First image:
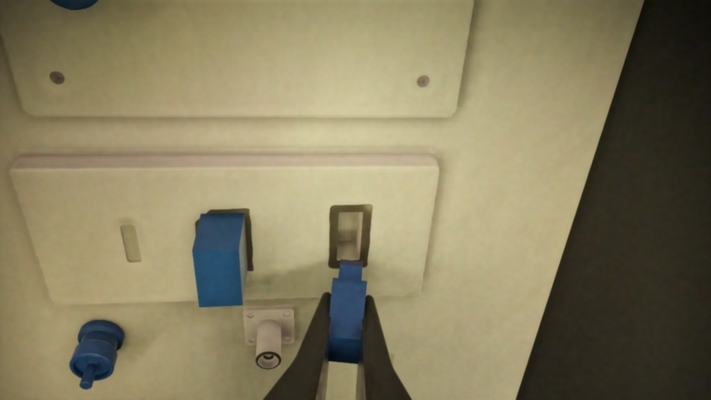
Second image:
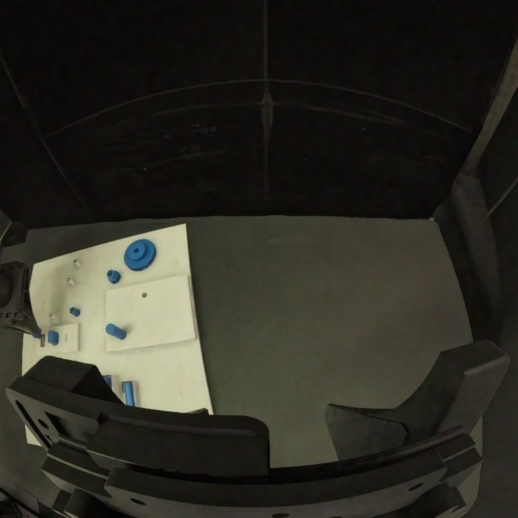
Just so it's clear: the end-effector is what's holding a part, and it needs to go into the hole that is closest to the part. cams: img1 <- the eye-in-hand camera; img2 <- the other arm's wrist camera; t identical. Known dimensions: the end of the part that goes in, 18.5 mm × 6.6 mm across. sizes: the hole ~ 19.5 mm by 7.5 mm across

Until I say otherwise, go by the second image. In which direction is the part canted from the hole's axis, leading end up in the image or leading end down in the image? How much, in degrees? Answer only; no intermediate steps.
down, 4°
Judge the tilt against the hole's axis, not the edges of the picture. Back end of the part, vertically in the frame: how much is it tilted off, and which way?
4°, up
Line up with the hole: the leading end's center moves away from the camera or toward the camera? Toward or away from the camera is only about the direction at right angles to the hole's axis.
toward
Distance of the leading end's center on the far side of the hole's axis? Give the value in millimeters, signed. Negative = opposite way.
+3
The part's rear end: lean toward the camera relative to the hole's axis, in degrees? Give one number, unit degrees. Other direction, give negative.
+8
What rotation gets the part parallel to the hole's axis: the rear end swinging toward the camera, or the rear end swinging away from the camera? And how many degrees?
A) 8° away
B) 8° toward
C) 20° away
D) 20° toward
A
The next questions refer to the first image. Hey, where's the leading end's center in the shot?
(349, 283)
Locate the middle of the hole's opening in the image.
(349, 237)
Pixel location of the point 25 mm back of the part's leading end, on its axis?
(343, 348)
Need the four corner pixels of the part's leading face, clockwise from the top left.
(340, 259), (363, 261), (357, 305), (336, 303)
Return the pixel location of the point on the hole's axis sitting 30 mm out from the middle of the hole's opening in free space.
(359, 308)
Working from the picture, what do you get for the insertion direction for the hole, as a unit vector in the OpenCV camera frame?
[-0.10, -0.57, 0.82]
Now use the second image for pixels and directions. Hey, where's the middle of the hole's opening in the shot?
(42, 340)
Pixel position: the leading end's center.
(39, 334)
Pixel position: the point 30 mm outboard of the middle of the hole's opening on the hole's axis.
(31, 336)
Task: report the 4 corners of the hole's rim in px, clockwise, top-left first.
(41, 335), (44, 335), (43, 345), (41, 345)
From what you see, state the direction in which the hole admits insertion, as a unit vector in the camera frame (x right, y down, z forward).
[0.02, 0.49, 0.87]
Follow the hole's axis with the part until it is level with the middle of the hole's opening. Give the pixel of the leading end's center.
(43, 335)
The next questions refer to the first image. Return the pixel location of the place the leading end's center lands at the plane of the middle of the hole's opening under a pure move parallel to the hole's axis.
(346, 262)
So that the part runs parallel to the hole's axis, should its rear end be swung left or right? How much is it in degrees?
right, 9°
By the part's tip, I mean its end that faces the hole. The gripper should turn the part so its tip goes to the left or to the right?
So the tip goes to the left.
